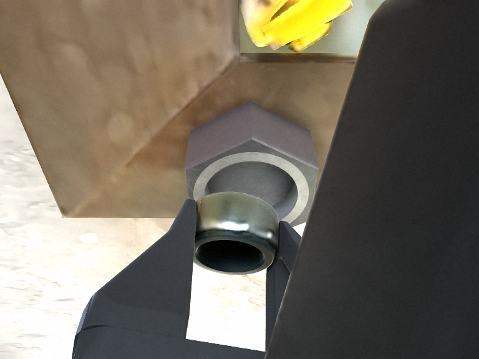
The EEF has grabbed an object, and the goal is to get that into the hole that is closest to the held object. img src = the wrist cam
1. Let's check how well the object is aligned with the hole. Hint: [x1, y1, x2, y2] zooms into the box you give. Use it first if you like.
[130, 80, 370, 320]
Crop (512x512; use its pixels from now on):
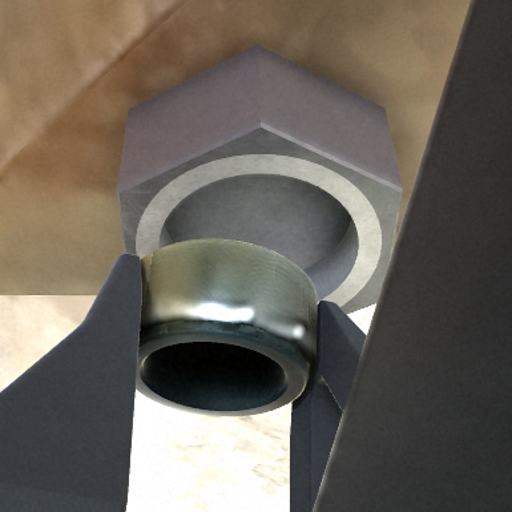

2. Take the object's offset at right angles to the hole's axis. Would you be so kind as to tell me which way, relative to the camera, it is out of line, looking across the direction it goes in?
Away from the camera

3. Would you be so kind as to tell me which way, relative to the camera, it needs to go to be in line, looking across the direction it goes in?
Toward the camera

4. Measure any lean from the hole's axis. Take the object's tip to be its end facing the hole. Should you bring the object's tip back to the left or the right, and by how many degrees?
The left, 4°

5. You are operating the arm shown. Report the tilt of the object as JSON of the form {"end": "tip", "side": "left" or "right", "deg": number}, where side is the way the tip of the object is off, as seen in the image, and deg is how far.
{"end": "tip", "side": "right", "deg": 4}

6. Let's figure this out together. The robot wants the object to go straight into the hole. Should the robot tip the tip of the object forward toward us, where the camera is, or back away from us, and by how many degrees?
Back away from us, 10 degrees.
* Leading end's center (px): (222,291)
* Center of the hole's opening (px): (258,250)
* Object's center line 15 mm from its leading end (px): (215,363)
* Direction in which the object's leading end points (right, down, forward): [0.07, -0.79, 0.61]
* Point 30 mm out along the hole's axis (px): (262,379)
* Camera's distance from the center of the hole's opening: 16.5 cm
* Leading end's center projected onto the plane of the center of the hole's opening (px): (222,263)
